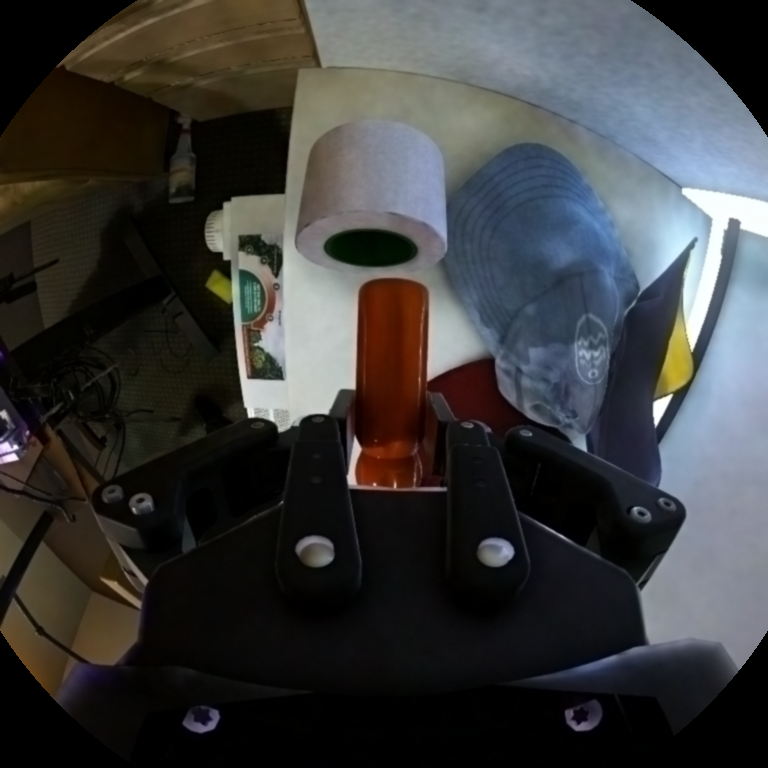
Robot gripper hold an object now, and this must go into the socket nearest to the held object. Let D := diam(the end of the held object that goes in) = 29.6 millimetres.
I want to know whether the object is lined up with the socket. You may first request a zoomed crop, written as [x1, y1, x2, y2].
[220, 160, 590, 530]
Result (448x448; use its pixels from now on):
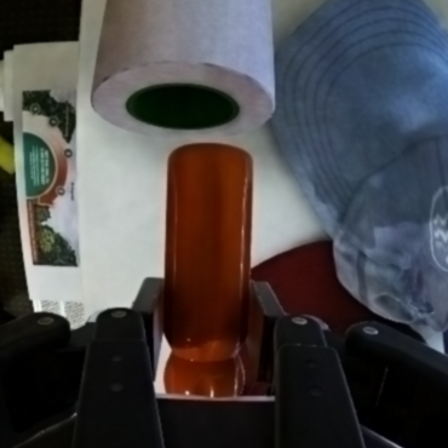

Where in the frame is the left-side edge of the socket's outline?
(131, 108)

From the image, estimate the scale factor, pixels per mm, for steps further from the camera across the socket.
1.2

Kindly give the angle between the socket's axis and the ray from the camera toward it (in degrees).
65 degrees

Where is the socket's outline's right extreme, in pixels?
(233, 111)

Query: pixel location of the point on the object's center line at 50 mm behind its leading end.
(206, 294)

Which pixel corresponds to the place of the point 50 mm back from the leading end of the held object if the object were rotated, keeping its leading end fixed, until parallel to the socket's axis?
(205, 295)

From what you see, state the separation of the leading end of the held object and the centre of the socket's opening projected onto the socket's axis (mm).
14 mm

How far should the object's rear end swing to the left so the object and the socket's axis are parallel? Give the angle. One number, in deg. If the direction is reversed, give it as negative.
+1

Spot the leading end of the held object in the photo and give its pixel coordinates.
(210, 149)

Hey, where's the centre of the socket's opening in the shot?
(182, 109)

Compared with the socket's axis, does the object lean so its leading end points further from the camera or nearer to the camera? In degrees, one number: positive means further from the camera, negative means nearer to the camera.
-6

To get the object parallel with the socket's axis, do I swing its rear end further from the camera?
no

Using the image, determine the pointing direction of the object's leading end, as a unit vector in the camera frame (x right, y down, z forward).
[0.03, -0.99, -0.10]

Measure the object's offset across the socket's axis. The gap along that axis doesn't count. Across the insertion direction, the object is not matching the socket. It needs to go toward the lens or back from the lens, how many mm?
Toward the lens, 4 mm.

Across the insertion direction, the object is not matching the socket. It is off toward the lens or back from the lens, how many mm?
Back from the lens, 4 mm.

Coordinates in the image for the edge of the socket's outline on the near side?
(181, 85)

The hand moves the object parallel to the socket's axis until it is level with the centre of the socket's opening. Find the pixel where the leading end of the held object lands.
(211, 114)

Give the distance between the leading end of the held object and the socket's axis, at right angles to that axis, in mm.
11 mm
